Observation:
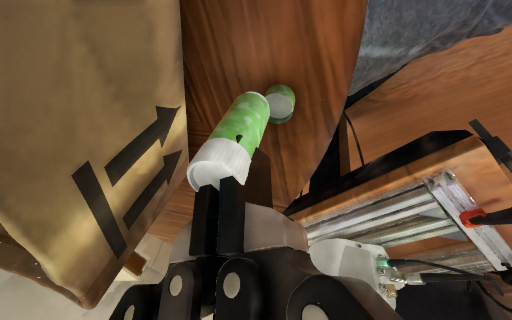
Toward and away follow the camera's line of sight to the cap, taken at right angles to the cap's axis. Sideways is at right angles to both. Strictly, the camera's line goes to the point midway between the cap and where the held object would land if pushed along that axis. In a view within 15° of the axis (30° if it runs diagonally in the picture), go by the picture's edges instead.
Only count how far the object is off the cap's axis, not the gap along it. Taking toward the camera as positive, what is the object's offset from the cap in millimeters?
3 mm

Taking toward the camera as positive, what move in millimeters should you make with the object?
-3 mm

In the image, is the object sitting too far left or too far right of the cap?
Left

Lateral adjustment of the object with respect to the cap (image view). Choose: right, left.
Right
